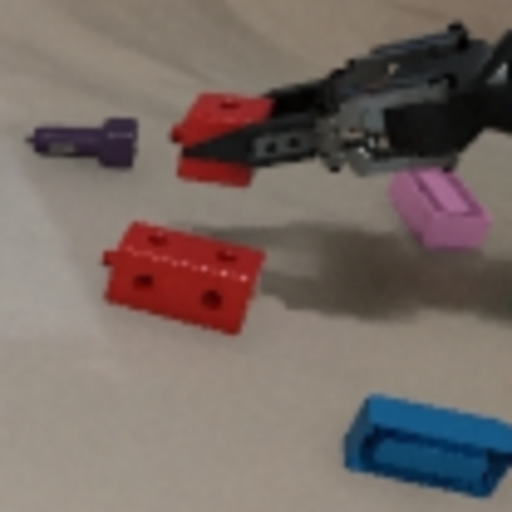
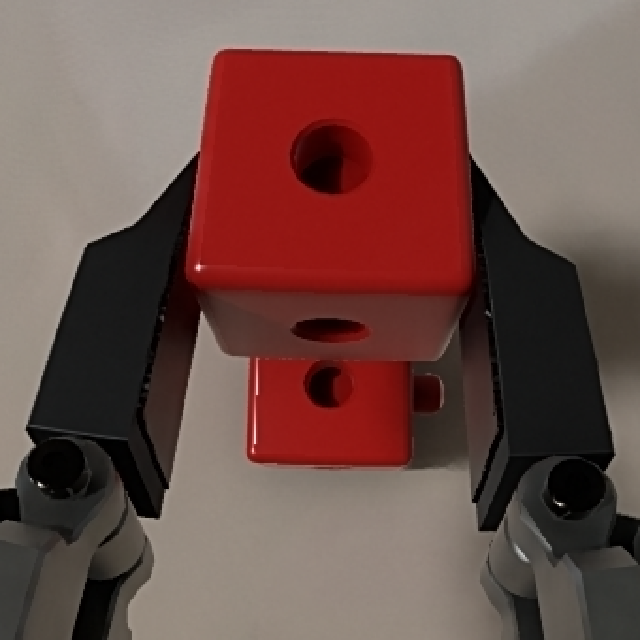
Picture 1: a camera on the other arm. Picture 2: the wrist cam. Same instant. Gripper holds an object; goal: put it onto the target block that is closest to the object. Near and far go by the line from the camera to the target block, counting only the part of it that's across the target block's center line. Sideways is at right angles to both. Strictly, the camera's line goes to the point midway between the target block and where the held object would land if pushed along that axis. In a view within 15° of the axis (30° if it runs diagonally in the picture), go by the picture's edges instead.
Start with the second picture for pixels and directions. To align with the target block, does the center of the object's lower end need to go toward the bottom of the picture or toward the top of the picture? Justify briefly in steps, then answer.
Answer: Bottom at [333, 260], target block at [333, 303]
Gap along the axis ≈ 44.2 mm
Pushed straight on, it lands at [333, 317]
Its miss has a component of 13.7 px toward the bottom of the picture
Scale that way ≈ 4.47 px/mm
Offset = 13.7 / 4.47 = 3.1 mm
So: up

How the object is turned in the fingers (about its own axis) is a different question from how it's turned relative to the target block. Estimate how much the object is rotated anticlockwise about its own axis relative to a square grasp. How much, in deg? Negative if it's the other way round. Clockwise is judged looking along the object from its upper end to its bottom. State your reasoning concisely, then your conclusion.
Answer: Across its bottom, its midline runs from [228, 256] to [439, 262]
Square in the fingers, that would run from [228, 254] to [439, 264]
So it's rolled about 1° anticlockwise
So: 1

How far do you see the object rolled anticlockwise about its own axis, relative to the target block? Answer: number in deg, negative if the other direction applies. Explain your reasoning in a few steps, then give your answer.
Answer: Across its bottom, its midline runs from [228, 256] to [439, 262]
Matched to the target block, that would run from [228, 257] to [439, 262]
So it's rolled about 0°
So: 0

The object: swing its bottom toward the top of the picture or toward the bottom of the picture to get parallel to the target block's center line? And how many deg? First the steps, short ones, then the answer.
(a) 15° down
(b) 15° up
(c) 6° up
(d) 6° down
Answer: Bottom at [333, 260]
30 mm back along its center line: [333, 174]
If it were straight, that would be at [334, 195]
The difference has a component of 21.9 px toward the top of the picture
At about 7.15 px/mm, that's 21.9 / 7.15 = 3.1 mm
Its upper end leans asin(3.1 / 30) = 6° that way, so its bottom points toward the bottom of the picture
So: c
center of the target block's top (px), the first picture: [191, 247]
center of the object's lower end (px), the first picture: [219, 172]
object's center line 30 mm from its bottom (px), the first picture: [228, 115]
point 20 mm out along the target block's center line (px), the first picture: [201, 213]
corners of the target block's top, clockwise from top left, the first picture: [133, 218], [266, 251], [254, 278], [117, 244]
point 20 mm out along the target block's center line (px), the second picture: [333, 280]
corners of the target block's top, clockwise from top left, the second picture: [264, 156], [409, 159], [412, 462], [248, 459]
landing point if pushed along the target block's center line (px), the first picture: [197, 249]

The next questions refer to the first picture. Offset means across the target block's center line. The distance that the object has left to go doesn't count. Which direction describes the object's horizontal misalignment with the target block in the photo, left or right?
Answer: Right
